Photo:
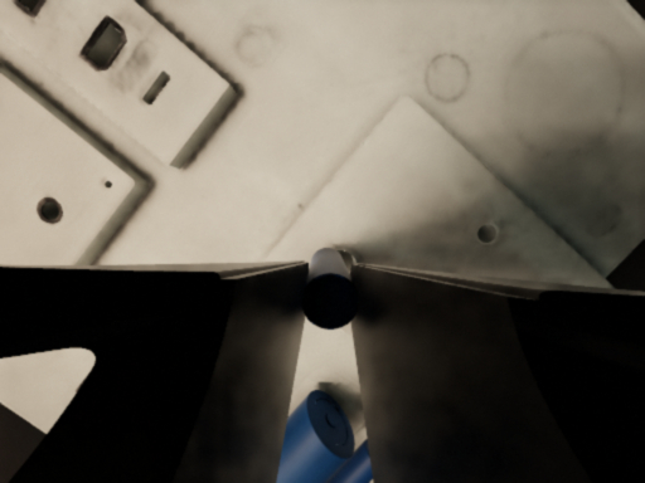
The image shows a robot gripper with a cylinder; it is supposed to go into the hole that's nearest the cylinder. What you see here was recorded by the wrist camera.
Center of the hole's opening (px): [339, 267]
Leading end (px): [326, 263]
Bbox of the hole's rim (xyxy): [322, 250, 357, 284]
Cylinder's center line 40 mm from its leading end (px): [329, 291]
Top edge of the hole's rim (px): [339, 250]
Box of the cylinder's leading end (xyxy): [310, 247, 342, 278]
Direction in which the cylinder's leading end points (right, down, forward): [0.00, -0.11, 0.99]
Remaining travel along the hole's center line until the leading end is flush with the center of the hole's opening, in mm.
Hard to tell when looking along the axis: about 0 to 4 mm. A side view would settle it.
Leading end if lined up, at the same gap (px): [339, 268]
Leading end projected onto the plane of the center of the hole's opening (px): [326, 262]
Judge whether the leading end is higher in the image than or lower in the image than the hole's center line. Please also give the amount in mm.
Higher, 2.4 mm
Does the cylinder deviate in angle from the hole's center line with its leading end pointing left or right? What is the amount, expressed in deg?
Right, 1°
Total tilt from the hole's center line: 1°
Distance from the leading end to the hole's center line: 6.7 mm
